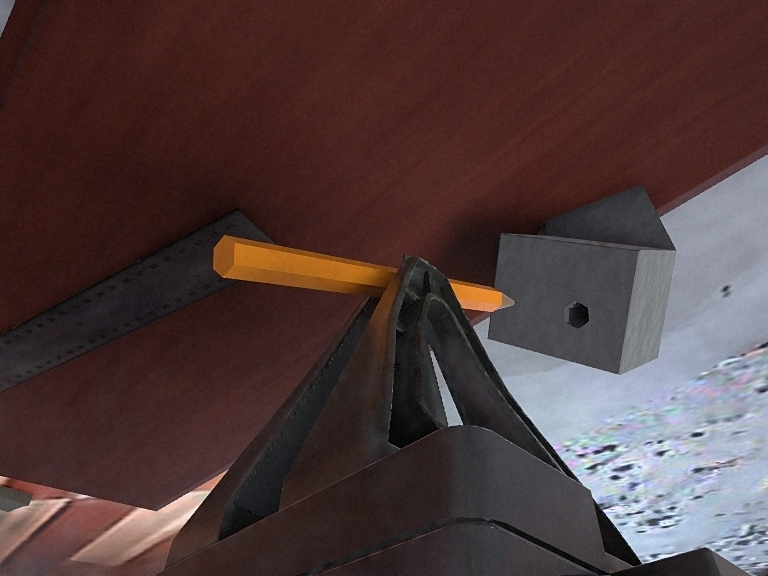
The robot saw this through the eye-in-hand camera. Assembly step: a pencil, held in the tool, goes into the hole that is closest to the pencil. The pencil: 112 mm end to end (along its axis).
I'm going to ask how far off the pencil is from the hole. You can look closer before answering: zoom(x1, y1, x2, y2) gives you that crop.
zoom(440, 210, 640, 410)
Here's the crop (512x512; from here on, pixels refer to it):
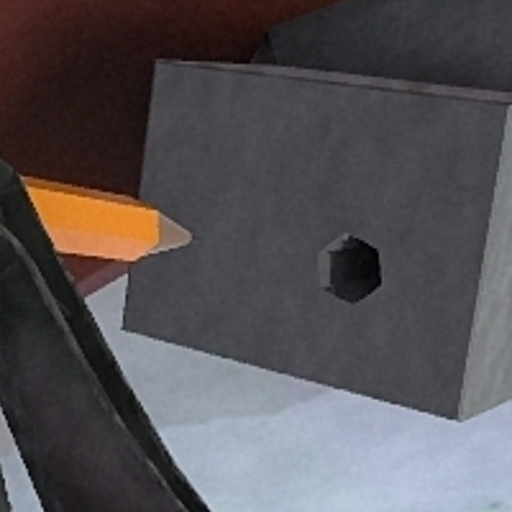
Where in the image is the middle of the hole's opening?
(349, 268)
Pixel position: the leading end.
(199, 239)
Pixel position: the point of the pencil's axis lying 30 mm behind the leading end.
(74, 219)
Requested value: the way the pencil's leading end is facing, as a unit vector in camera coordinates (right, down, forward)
[0.66, 0.10, 0.75]
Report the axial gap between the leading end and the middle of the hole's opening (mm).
29 mm
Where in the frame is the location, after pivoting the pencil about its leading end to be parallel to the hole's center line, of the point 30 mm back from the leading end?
(69, 257)
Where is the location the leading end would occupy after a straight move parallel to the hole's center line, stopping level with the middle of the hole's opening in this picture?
(298, 226)
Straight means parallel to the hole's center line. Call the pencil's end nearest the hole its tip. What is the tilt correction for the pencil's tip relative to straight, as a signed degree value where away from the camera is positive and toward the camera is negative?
-3°
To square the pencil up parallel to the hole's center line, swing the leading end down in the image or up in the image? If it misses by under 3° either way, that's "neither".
up
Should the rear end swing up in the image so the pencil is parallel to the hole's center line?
no
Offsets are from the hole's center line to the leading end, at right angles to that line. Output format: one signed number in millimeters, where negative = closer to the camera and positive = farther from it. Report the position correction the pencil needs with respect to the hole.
-6
